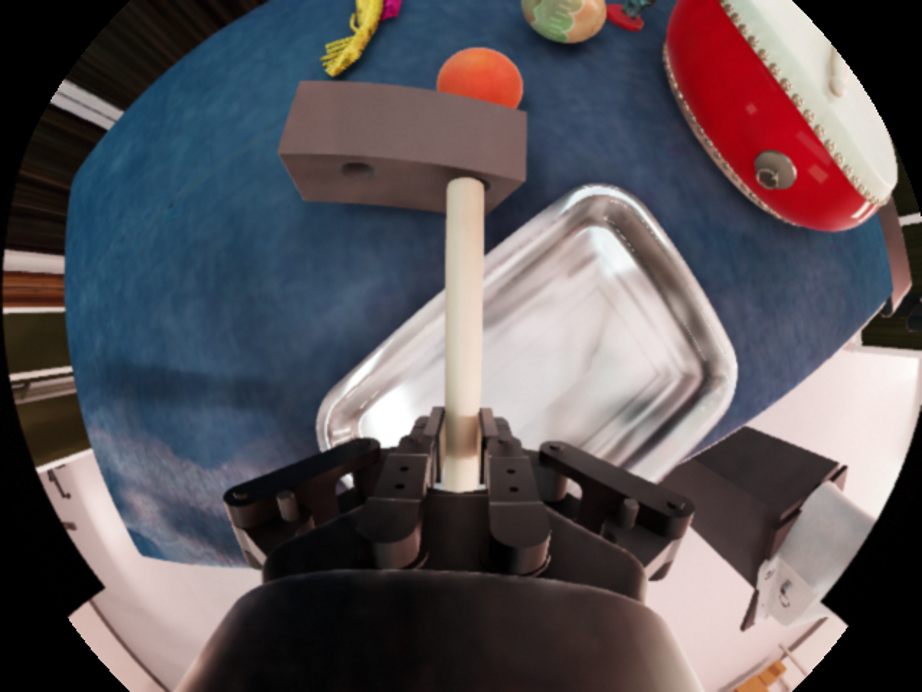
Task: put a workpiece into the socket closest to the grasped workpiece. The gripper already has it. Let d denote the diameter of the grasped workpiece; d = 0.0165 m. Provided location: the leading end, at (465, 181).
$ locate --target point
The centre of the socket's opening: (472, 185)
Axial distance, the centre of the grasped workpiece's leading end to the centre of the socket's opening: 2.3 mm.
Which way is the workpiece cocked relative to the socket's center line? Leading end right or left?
Left
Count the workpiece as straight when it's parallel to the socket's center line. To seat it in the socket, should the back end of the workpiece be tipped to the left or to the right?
left
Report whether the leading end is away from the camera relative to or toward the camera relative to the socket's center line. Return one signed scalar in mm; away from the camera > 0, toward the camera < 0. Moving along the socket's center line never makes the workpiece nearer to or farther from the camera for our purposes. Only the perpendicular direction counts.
-9.1
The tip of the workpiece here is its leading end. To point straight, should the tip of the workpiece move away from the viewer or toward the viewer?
away
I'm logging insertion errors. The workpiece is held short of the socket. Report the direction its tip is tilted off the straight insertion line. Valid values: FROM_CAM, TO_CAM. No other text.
TO_CAM
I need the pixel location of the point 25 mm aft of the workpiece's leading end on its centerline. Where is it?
(464, 233)
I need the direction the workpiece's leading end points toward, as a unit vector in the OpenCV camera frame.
[0.01, -0.99, -0.16]
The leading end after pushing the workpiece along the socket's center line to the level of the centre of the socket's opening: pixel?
(465, 176)
